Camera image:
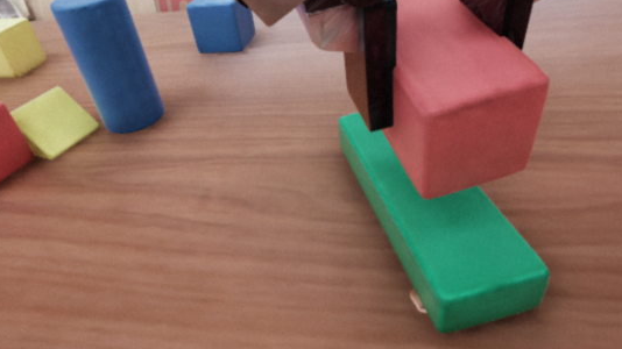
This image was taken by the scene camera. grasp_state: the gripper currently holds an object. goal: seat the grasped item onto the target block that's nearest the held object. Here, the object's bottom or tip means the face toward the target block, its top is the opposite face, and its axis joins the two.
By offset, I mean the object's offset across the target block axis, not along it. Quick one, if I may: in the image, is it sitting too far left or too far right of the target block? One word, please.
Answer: right
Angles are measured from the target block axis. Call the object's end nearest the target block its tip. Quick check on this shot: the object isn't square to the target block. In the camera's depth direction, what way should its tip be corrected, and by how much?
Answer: Toward the camera, 9.0°
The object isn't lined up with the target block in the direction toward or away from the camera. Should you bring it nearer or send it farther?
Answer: Nearer
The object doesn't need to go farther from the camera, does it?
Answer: No, it doesn't.
